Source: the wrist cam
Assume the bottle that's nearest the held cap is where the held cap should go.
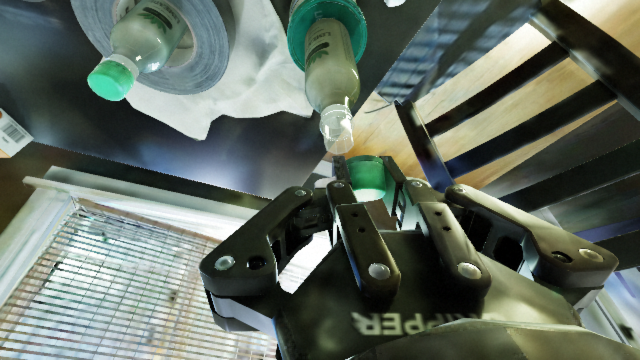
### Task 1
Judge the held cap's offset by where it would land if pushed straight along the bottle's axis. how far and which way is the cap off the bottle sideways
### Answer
13.0 mm right

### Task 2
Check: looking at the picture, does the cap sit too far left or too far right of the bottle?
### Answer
Too far right

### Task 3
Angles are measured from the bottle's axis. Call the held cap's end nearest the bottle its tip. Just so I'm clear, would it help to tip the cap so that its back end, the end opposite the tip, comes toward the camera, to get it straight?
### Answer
Yes

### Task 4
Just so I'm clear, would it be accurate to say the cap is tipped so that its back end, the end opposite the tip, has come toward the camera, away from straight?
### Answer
No

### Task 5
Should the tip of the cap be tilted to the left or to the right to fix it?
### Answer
The tip should be tilted to the left.

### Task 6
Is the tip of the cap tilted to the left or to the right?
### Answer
The tip is tilted to the right.
